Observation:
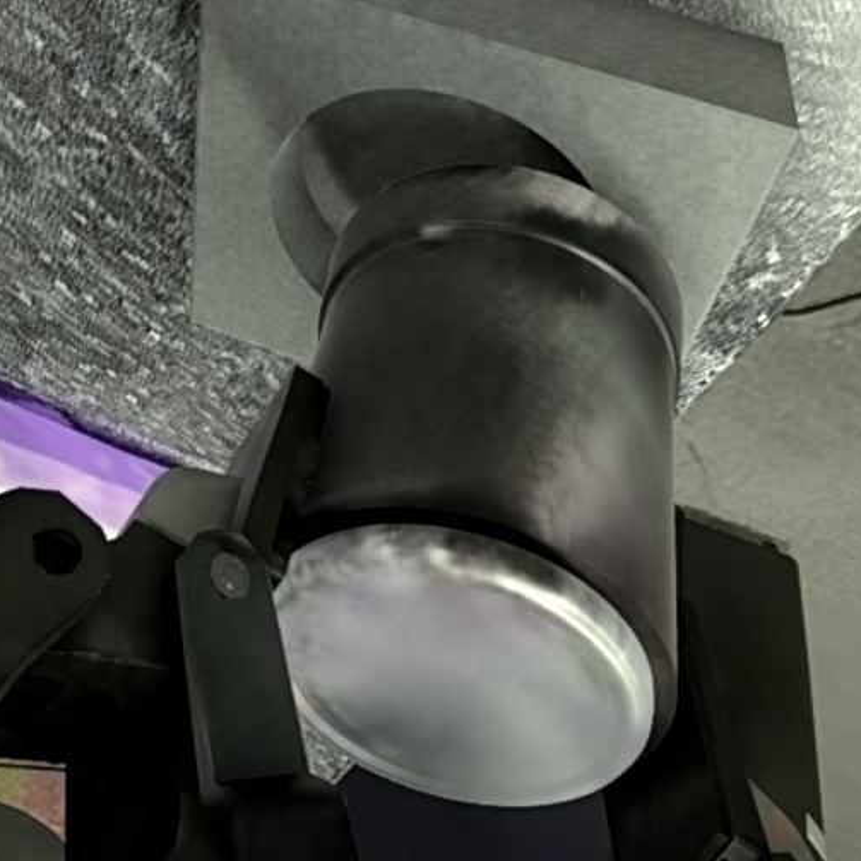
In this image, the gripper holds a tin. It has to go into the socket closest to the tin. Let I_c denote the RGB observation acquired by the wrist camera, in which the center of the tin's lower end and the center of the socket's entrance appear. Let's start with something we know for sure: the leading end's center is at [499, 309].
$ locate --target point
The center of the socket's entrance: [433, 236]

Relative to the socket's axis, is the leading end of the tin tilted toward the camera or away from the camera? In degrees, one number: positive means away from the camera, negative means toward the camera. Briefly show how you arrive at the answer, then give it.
Leading end at [499, 309]
50 mm back along its center line: [465, 533]
If it were straight, that would be at [441, 544]
The difference has a component of 16.9 px toward the camera
At about 3.45 px/mm, that's 16.9 / 3.45 = 4.9 mm
Its back end leans asin(4.9 / 50) = 6° that way, so its leading end points away from the camera
Final answer: 6
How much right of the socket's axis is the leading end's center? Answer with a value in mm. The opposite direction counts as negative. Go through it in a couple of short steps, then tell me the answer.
Leading end at [499, 309], socket at [433, 236]
Gap along the axis ≈ 10.0 mm
Pushed straight in, it lands at [508, 274]
Its miss has a component of 82.9 px right
Scale that way ≈ 4.51 px/mm
Offset = 82.9 / 4.51 = 18.4 mm
Final answer: 18.4
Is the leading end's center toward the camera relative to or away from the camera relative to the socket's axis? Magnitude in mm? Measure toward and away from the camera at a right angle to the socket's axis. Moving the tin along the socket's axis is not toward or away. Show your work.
Leading end at [499, 309], socket at [433, 236]
Gap along the axis ≈ 10.0 mm
Pushed straight in, it lands at [508, 274]
Its miss has a component of 12.0 px away from the camera
Scale that way ≈ 3.22 px/mm
Offset = 12.0 / 3.22 = 3.7 mm
Final answer: away, 3.7 mm
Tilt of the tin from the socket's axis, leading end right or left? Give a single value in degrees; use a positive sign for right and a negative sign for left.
-3
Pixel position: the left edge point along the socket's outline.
[270, 179]
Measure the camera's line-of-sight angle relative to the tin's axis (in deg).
43°
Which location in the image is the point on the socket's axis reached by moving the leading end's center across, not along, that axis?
[421, 268]
